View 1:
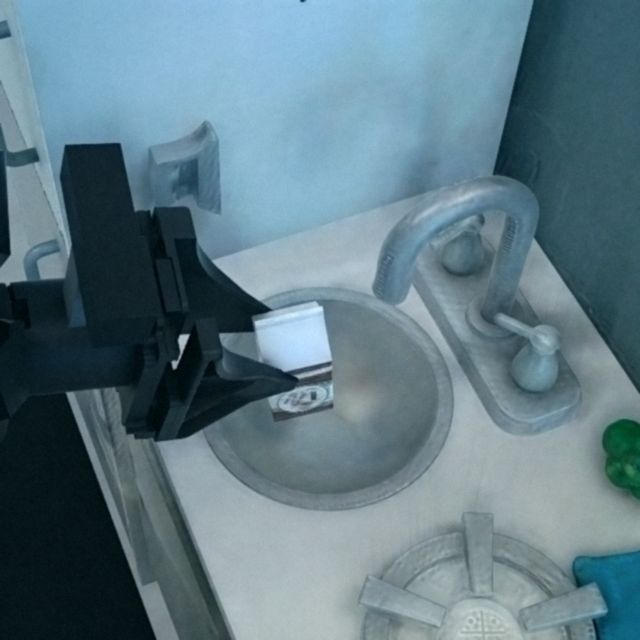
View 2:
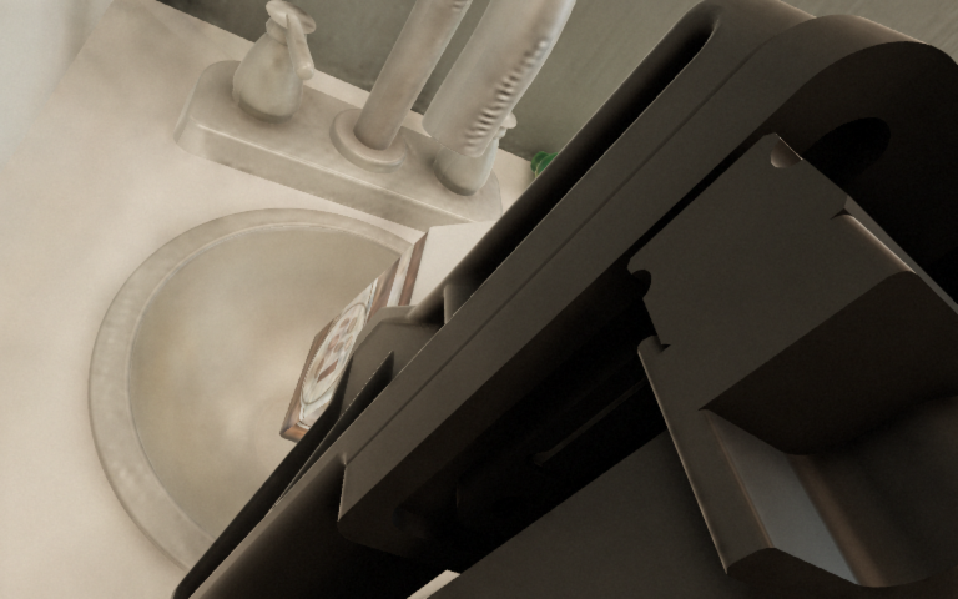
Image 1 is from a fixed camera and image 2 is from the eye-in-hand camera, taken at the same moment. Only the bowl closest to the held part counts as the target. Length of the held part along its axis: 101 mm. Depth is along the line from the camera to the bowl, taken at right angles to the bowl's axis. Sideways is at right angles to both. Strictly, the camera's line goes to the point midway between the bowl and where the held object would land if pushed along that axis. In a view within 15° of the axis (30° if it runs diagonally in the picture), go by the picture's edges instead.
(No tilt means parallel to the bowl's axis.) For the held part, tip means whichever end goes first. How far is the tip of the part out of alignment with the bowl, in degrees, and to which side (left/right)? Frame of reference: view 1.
3 degrees, right

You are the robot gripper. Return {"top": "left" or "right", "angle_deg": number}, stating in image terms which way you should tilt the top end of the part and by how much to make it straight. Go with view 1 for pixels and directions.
{"top": "right", "angle_deg": 3}

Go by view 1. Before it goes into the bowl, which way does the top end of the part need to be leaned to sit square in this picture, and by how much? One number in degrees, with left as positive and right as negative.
-3°

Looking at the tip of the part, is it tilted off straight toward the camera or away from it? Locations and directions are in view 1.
Away

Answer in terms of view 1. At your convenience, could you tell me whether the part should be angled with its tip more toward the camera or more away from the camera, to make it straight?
Toward

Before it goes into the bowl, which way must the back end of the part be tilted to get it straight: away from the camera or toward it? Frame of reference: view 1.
The back end must be tilted 9° away from the camera.

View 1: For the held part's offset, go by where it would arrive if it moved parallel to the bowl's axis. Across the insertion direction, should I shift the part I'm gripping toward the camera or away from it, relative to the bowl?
I should shift it away from the camera.

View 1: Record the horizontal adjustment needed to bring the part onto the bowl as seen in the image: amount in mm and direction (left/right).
17.8 mm right

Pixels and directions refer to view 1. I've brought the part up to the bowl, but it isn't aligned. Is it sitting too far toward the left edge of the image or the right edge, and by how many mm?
The left edge, 17.8 mm
